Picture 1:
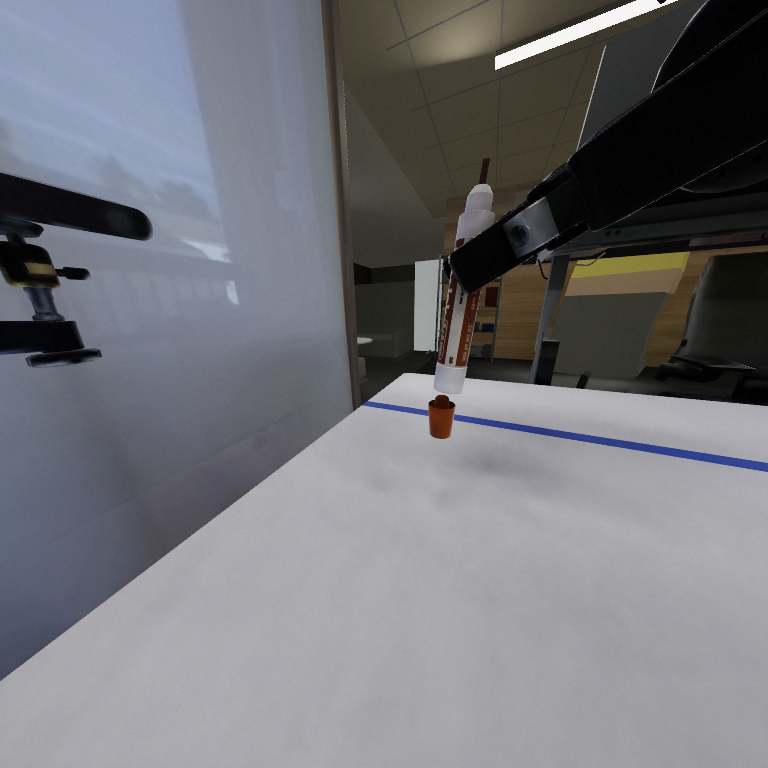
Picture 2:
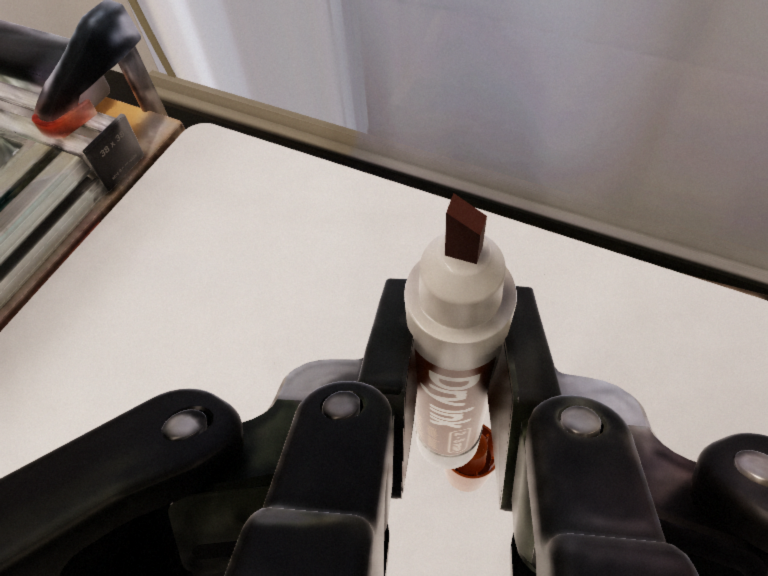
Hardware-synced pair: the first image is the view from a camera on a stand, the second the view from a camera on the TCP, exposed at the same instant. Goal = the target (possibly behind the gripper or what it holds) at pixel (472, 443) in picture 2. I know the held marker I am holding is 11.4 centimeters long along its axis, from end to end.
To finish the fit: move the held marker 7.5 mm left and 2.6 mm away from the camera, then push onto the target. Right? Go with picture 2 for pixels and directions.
No. That move goes the wrong way. Tilt the held marker's upper end 5 degrees away from the camera, pivoting on its leading end. Move the held marker 7.5 mm right and 2.6 mm away from the camera. Then push it straight on.
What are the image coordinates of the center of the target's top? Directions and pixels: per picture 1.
[442, 396]
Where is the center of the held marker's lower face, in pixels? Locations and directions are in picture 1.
[447, 389]
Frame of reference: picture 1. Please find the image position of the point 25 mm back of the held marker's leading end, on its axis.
[454, 349]
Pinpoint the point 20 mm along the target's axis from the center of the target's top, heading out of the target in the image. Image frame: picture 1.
[444, 367]
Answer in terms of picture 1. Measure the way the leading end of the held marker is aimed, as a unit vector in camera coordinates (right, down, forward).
[-0.07, 0.94, 0.32]
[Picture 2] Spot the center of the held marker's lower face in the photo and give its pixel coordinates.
[447, 437]
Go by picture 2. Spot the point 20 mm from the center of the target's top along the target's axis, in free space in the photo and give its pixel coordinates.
[478, 419]
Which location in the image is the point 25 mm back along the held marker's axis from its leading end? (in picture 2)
[449, 413]
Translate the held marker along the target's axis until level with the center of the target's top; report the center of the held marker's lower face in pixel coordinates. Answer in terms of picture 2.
[446, 446]
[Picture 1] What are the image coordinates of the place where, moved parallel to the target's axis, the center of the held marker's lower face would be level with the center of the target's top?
[446, 400]
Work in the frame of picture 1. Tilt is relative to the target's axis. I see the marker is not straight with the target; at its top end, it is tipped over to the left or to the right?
It is tipped to the right.
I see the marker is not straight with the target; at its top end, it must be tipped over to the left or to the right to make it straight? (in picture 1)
It must be tipped to the left.
